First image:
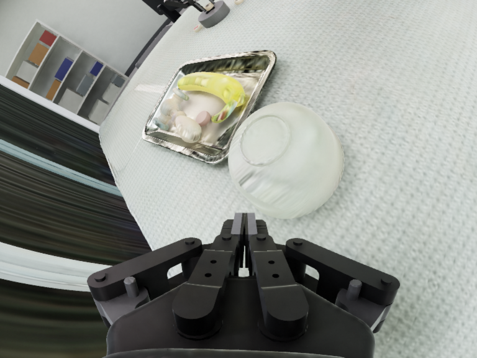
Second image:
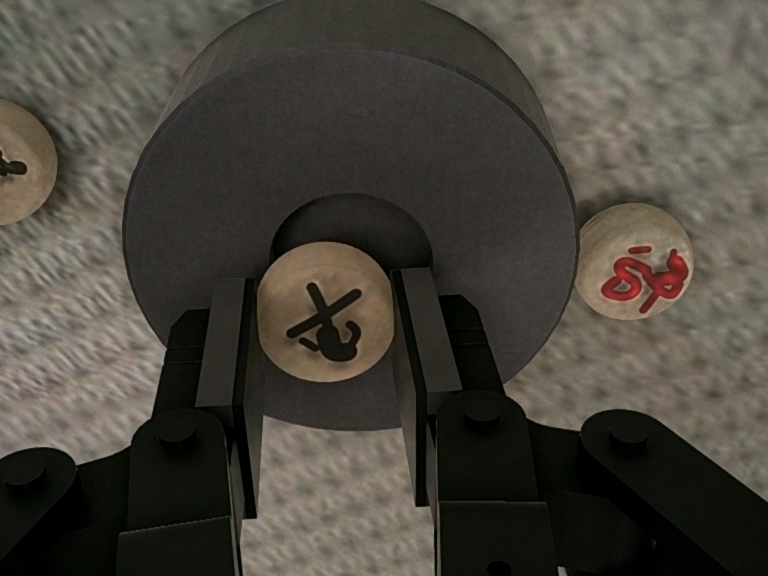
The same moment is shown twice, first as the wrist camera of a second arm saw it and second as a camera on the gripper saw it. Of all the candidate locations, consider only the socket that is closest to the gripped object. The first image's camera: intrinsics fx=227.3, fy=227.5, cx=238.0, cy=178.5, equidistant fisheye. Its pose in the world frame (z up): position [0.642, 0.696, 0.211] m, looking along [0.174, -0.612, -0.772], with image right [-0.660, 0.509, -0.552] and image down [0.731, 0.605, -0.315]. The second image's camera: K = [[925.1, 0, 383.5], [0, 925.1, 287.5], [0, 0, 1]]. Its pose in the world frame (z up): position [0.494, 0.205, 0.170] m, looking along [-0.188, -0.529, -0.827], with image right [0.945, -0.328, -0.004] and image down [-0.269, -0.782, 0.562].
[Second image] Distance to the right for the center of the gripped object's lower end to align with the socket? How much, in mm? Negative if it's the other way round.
+4
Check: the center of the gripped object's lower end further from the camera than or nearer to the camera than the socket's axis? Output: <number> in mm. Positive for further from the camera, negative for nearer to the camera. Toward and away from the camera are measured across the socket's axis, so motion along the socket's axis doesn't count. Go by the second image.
+4
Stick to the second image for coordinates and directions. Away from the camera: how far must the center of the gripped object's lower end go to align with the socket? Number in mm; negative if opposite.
-4
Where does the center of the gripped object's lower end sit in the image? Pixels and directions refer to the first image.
(210, 7)
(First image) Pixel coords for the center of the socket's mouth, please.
(210, 10)
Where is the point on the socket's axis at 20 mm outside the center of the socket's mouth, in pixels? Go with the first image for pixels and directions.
(205, 5)
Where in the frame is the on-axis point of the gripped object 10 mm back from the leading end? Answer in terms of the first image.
(207, 5)
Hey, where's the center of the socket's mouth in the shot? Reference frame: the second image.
(351, 265)
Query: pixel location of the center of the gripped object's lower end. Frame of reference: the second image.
(324, 296)
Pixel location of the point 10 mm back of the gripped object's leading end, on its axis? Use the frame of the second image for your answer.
(326, 327)
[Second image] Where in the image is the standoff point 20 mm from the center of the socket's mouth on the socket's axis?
(347, 331)
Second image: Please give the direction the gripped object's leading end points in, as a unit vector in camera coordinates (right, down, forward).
[-0.08, -0.52, 0.85]
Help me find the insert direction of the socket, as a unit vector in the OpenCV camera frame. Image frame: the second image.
[0.00, -0.56, 0.83]
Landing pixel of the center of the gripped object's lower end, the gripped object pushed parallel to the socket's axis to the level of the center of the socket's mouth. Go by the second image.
(325, 283)
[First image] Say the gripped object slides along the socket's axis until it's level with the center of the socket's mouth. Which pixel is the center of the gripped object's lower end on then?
(211, 8)
